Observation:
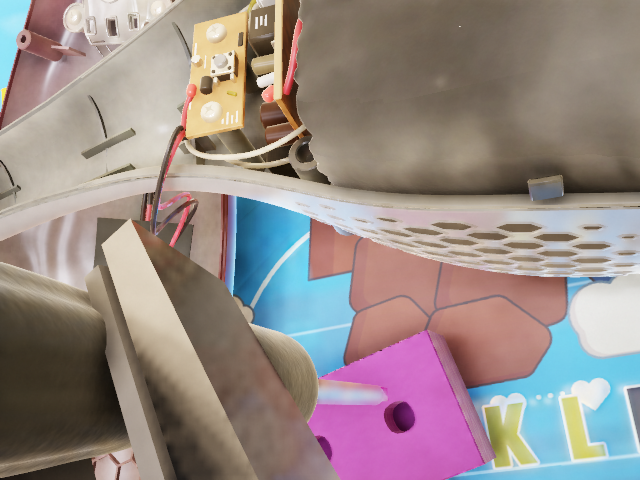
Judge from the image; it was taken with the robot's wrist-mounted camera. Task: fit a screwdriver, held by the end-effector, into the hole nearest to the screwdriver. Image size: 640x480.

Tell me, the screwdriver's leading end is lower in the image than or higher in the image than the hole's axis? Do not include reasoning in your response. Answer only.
higher
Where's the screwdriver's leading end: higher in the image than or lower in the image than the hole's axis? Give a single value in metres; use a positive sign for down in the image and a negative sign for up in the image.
-0.006
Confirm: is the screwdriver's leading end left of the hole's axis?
no
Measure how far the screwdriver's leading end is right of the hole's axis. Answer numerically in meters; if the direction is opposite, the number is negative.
0.003
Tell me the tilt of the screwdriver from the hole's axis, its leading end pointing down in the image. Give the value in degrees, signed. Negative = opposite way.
1
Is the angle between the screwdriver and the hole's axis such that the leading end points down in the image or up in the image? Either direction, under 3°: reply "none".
none
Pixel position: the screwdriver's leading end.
x=385, y=395
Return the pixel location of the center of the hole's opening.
x=399, y=417
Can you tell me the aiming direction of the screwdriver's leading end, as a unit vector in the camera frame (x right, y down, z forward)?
[0.34, 0.21, 0.92]
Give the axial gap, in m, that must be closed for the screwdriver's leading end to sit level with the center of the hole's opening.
Hard to tell from nearly end-on: probably 0.007 to 0.030 m. A side view would help.
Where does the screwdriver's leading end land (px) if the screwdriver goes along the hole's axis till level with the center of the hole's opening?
x=409, y=395
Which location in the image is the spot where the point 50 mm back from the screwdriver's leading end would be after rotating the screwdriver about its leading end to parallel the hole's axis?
x=317, y=395
